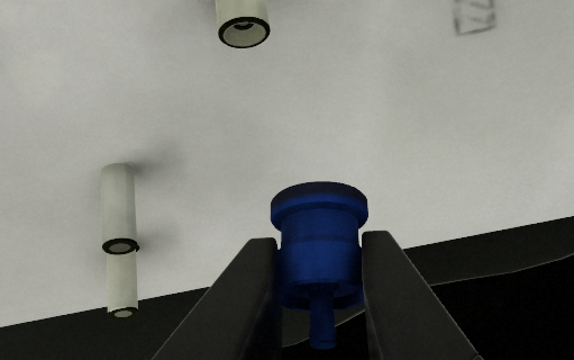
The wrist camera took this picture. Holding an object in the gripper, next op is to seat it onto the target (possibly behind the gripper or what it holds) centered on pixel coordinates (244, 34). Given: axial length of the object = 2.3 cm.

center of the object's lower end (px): (318, 200)
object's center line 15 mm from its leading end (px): (321, 294)
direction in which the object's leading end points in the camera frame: [-0.02, -0.84, 0.54]
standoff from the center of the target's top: 29.8 mm
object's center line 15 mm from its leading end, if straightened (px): (333, 292)
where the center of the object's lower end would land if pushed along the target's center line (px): (294, 42)
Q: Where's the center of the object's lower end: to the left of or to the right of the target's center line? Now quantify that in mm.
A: 8.0 mm right
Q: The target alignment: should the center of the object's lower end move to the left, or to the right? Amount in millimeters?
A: 8.0 mm left
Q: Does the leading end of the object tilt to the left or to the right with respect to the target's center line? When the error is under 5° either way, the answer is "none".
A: right
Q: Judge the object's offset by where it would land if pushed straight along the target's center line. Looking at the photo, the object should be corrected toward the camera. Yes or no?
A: Yes
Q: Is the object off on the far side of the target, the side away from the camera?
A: Yes
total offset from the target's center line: 9.0 mm
